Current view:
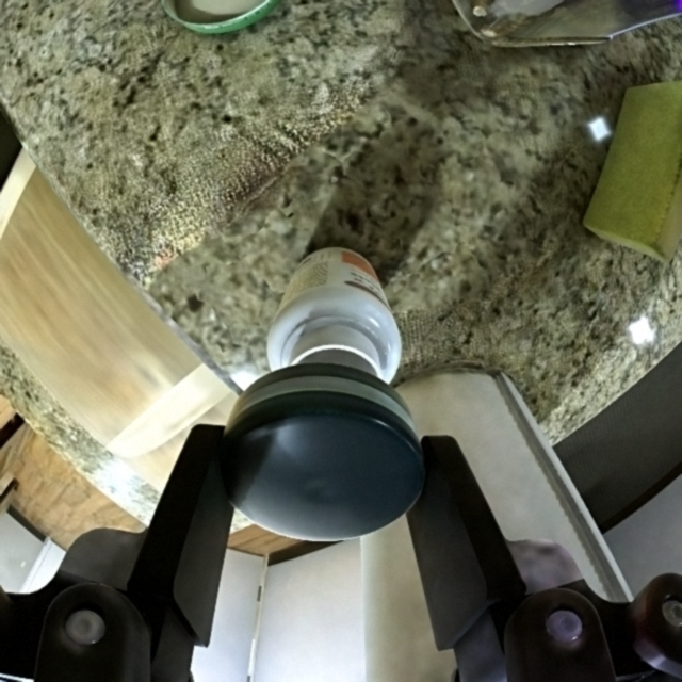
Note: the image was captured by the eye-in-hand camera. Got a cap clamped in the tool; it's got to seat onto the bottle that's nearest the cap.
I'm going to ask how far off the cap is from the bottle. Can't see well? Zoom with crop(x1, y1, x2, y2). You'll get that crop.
crop(100, 190, 490, 580)
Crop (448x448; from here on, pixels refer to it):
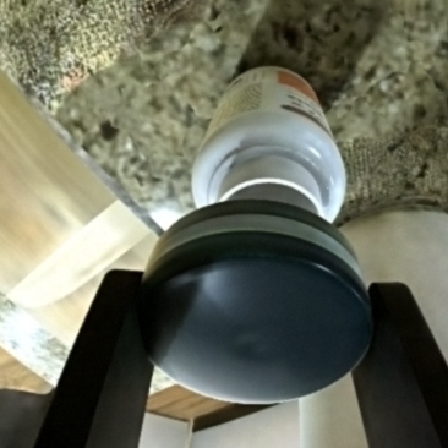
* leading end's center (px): (254, 290)
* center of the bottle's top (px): (268, 230)
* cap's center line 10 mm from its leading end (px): (252, 330)
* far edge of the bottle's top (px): (266, 274)
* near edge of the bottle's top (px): (270, 177)
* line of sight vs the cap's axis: 43 degrees
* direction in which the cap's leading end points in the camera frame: [-0.02, -0.44, 0.90]
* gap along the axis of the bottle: 34.3 mm
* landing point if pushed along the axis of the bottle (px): (258, 199)
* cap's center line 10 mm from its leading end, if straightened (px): (252, 330)

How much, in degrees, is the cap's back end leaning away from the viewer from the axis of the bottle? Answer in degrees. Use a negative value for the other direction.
0

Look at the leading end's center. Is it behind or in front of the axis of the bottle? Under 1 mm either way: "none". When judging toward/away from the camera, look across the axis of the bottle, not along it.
in front

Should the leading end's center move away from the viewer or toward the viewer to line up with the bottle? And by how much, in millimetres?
9.7 mm away
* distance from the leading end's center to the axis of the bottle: 10.0 mm
